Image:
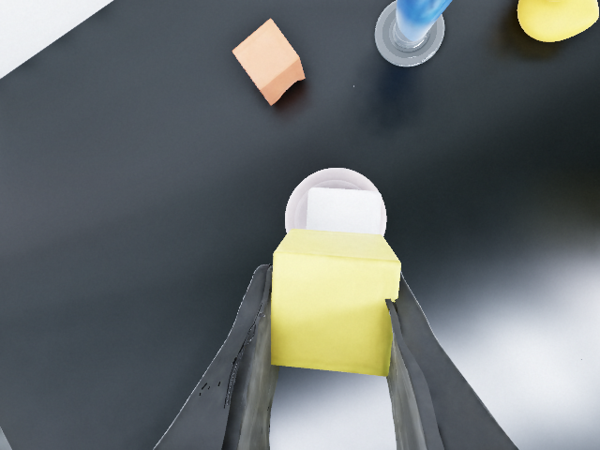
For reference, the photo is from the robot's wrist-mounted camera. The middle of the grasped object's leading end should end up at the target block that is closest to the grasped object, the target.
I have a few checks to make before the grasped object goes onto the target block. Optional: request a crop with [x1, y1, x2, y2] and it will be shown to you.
[200, 120, 450, 370]
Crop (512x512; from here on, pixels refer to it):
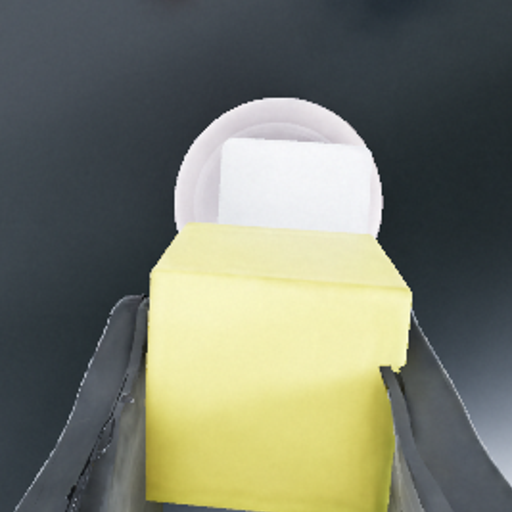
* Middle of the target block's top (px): (292, 215)
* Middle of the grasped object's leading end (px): (272, 317)
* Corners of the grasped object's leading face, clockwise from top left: (185, 220), (373, 232), (356, 411), (178, 394)
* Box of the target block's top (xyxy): [215, 139, 373, 291]
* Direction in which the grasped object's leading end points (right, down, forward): [0.11, -0.19, 0.98]
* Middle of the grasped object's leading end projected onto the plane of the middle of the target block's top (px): (274, 292)
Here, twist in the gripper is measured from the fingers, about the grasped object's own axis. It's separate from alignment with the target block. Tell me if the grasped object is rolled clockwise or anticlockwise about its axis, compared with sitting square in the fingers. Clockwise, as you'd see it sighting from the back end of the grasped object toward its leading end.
Clockwise
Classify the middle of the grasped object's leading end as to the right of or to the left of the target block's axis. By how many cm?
0.39 cm left
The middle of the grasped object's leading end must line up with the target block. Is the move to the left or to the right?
Right
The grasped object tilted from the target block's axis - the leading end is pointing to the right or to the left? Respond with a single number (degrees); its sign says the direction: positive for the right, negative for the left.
-0.7
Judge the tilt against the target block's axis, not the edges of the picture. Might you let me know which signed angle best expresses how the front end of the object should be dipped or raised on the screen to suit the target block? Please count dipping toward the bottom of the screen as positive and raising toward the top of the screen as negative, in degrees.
+6.8°
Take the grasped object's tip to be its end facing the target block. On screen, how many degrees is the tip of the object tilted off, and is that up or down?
6.8°, up
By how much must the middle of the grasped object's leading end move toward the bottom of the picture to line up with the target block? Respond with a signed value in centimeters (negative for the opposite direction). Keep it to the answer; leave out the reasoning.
-1.76
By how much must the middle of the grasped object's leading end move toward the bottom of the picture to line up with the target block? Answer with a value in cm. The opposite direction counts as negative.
-1.76
